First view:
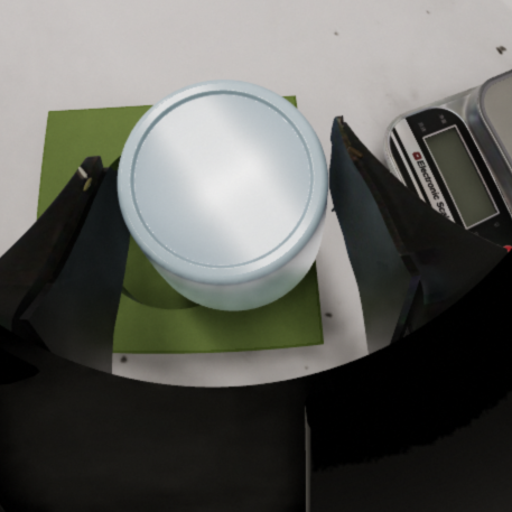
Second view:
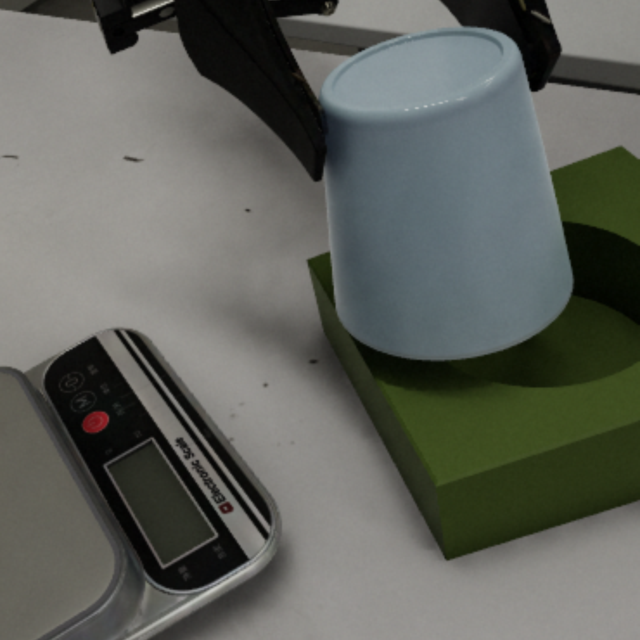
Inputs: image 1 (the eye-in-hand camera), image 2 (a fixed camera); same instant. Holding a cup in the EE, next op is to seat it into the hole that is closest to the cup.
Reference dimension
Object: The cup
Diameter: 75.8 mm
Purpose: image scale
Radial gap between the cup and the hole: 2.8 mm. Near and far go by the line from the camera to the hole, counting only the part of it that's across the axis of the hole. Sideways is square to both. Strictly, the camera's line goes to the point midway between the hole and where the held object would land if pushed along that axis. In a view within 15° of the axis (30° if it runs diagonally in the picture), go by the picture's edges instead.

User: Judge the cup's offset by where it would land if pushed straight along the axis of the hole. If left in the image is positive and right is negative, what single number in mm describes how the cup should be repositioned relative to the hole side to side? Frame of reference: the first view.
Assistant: +23.8 mm
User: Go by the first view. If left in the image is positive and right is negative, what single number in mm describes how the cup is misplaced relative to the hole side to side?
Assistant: -23.8 mm
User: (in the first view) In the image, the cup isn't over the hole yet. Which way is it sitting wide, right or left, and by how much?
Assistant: Right, 23.8 mm
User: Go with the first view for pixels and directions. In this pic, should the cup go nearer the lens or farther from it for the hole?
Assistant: Farther
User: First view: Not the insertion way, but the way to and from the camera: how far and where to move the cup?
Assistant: 13.2 mm farther from the camera
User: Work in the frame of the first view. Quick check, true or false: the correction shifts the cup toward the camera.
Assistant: False
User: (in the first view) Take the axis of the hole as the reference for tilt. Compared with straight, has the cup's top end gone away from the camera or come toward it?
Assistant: Toward
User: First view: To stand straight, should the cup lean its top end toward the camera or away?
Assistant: away
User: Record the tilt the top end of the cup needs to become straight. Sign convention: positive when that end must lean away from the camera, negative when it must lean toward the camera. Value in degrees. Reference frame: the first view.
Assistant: 7°
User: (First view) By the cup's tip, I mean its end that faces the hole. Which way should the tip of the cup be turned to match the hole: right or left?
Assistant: Left
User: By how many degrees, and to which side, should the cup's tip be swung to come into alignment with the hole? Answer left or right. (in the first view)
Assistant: 2 degrees, left
